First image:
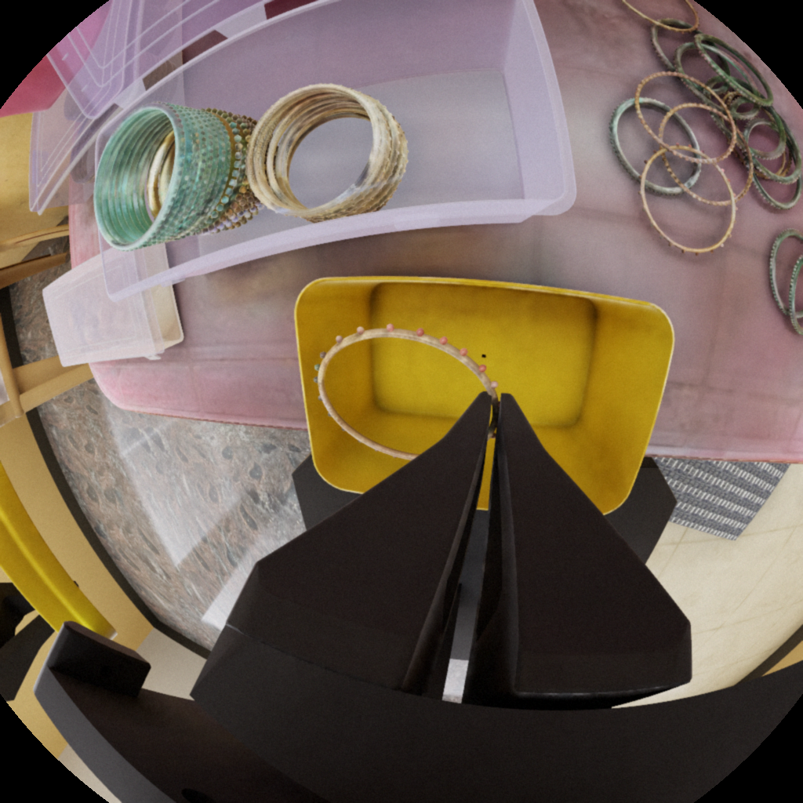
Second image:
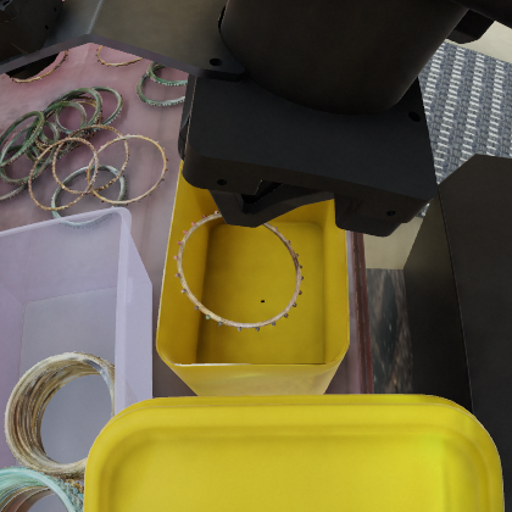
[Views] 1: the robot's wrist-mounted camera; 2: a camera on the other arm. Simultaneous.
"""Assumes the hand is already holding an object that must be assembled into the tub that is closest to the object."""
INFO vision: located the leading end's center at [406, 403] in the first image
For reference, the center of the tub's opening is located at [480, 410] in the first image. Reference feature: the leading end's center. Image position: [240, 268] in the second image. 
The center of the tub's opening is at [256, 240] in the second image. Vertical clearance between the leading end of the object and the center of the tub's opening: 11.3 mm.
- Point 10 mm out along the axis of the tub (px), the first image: [479, 424]
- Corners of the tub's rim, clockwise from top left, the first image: [296, 282], [676, 311], [616, 515], [318, 482]
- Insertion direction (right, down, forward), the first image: [0.23, -0.40, 0.89]
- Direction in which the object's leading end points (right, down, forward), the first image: [0.25, -0.72, 0.64]
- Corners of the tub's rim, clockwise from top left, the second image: [185, 147], [339, 146], [346, 366], [156, 365]
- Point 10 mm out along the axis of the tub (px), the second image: [255, 228]
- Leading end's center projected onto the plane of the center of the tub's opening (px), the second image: [242, 281]
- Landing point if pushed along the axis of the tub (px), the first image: [413, 389]
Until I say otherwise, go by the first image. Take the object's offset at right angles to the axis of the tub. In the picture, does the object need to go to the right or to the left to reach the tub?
It needs to go to the right.
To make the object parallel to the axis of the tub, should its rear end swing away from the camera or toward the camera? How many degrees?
Toward, 23.8°
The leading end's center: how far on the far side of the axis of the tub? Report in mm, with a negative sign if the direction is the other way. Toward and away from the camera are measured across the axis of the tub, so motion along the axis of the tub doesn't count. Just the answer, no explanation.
-1.1
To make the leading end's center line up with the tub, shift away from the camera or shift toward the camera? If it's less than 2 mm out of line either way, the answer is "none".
none
